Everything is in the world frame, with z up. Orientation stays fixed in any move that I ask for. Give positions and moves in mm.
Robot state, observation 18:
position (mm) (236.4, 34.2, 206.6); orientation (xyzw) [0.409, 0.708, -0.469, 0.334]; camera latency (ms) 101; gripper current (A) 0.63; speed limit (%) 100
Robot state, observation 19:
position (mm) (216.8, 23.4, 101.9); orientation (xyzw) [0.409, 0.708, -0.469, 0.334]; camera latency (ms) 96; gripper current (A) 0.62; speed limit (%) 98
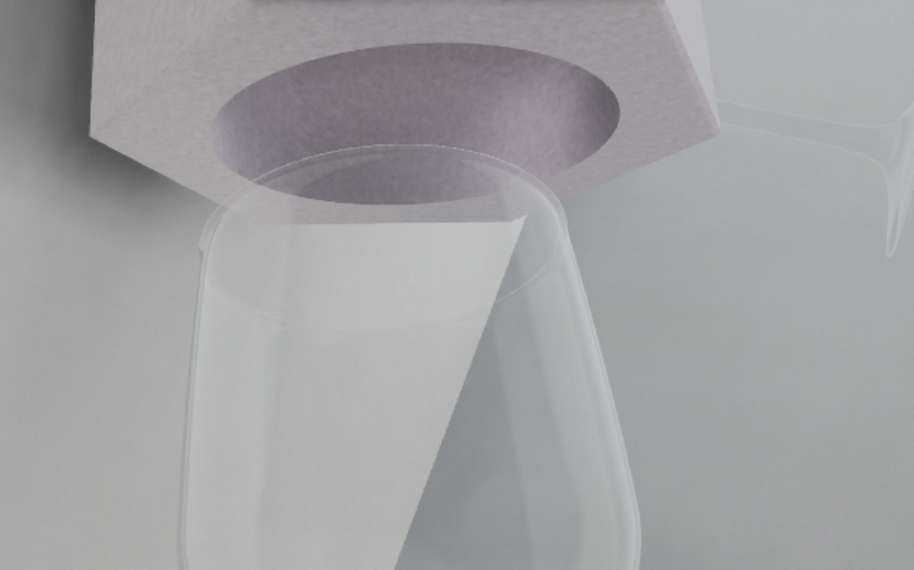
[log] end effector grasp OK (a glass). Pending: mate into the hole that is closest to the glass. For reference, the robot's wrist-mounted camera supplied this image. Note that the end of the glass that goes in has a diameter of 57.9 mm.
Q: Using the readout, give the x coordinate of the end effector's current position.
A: 216.8 mm
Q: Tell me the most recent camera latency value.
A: 96 ms
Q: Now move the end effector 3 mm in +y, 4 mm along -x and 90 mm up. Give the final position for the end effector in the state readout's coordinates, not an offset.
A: (212.8, 26.4, 191.9)
